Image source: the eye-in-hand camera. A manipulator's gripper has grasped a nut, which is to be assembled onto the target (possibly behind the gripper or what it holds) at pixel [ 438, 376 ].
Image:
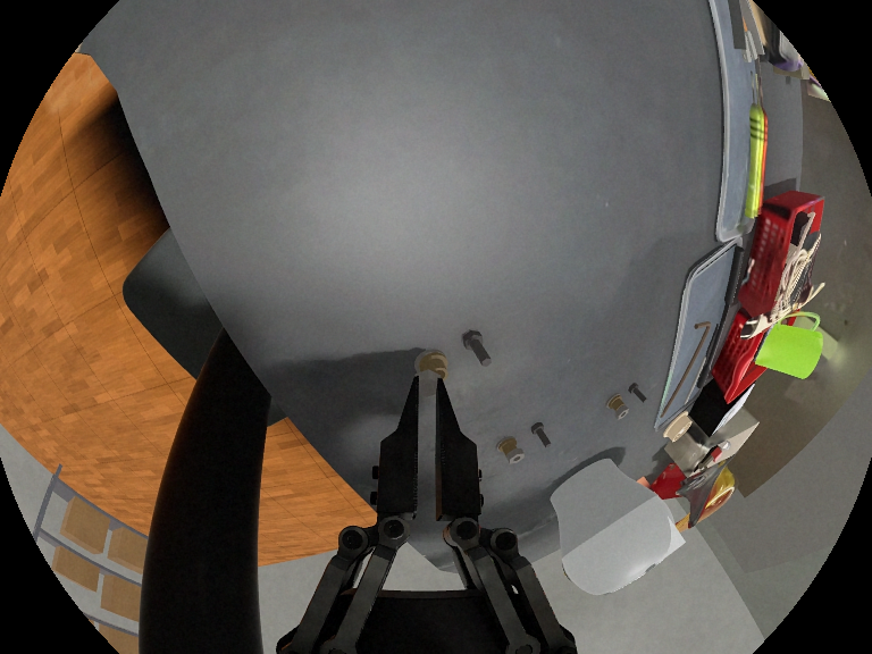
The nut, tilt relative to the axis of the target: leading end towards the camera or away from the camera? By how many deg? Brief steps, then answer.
Leading end at (427,379)
10 mm back along its center line: (427,396)
If it were straight, that would be at (433,394)
The difference has a component of 0.3 px away from the camera
At about 1.59 px/mm, that's 0.3 / 1.59 = 0.2 mm
Its tail end leans asin(0.2 / 10) = 1° that way, so its leading end points towards the camera
Final answer: 1° towards

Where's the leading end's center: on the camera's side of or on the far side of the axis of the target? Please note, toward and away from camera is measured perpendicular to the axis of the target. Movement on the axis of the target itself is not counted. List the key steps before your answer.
Leading end at (427,379), target at (438,376)
Gap along the axis ≈ 2.9 mm
Pushed straight on, it lands at (425,375)
Its miss has a component of 5.2 px towards the camera
Scale that way ≈ 1.56 px/mm
Offset = 5.2 / 1.56 = 3.3 mm
Final answer: Camera's side

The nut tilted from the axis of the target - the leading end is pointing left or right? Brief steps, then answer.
Leading end at (427,379)
10 mm back along its center line: (427,396)
If it were straight, that would be at (433,394)
The difference has a component of 6.0 px left
At about 2.36 px/mm, that's 6.0 / 2.36 = 2.5 mm
Its tail end leans asin(2.5 / 10) = 14° that way, so its leading end points right
Final answer: Right

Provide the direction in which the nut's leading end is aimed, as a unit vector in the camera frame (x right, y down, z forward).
[-0.03, -0.62, 0.79]

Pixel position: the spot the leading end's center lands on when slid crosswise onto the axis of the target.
(439,380)
